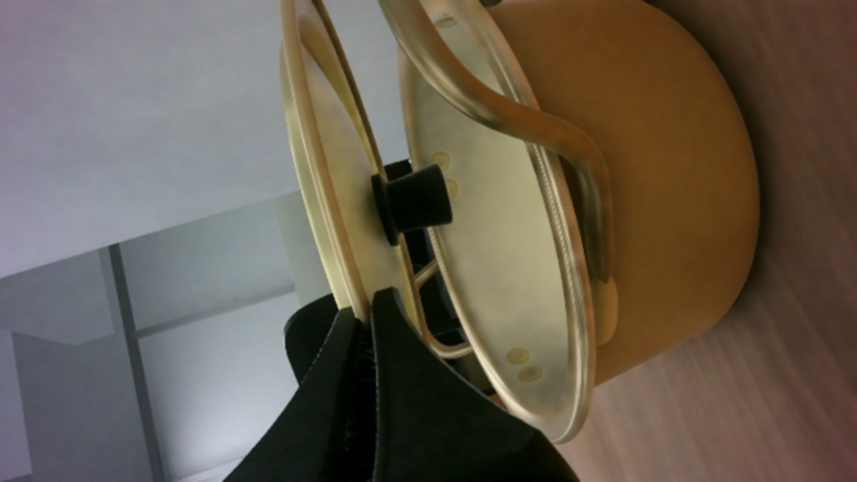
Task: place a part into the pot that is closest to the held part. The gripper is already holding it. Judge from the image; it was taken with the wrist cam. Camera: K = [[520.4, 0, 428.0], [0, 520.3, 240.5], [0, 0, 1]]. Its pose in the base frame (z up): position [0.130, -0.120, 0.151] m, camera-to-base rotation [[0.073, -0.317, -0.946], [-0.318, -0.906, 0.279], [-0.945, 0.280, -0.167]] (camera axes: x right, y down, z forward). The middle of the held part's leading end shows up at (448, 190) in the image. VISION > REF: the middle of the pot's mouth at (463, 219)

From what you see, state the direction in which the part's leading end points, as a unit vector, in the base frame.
[0.18, -0.07, -0.98]
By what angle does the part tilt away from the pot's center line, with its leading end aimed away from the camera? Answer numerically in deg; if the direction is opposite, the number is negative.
-11
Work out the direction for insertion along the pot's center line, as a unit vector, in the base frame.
[0.00, 0.00, -1.00]
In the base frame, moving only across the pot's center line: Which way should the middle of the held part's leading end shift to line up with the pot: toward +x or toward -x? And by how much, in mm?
5.1 mm -x
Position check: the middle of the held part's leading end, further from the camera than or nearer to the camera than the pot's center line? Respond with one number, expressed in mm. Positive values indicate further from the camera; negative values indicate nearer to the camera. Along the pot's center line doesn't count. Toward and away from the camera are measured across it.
-1.2
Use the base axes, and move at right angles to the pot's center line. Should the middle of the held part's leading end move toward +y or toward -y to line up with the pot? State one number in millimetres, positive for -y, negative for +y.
10.6
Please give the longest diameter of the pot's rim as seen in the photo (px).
430
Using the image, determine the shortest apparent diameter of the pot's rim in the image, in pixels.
114
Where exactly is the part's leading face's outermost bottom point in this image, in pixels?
(456, 219)
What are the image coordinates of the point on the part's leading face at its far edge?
(448, 192)
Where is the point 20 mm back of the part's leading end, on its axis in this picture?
(396, 205)
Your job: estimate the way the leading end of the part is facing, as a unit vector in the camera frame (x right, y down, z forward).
[0.96, -0.27, -0.03]
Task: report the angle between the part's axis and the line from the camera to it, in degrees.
88
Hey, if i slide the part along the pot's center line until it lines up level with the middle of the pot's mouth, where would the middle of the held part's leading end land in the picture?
(455, 188)
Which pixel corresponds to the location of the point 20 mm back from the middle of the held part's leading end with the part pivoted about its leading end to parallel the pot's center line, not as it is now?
(397, 205)
